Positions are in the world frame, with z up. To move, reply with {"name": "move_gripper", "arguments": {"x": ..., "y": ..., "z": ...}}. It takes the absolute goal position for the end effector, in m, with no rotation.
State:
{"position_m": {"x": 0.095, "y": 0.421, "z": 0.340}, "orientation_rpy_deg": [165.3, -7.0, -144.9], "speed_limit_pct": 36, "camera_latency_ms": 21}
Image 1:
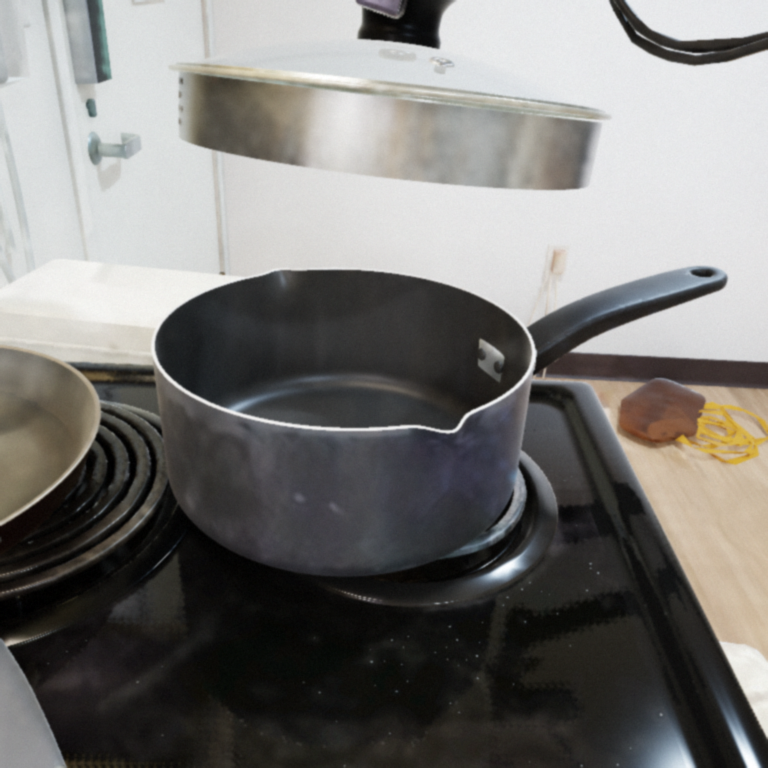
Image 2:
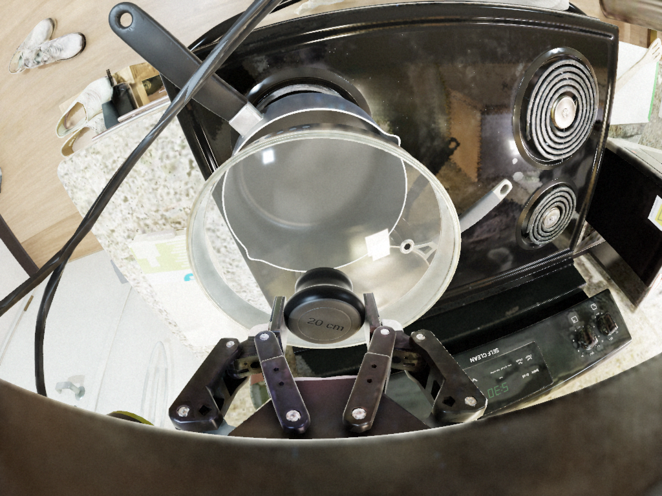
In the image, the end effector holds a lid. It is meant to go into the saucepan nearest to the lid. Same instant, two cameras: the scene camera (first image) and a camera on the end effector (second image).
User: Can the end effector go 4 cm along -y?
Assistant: {"name": "move_gripper", "arguments": {"x": 0.095, "y": 0.381, "z": 0.340}}
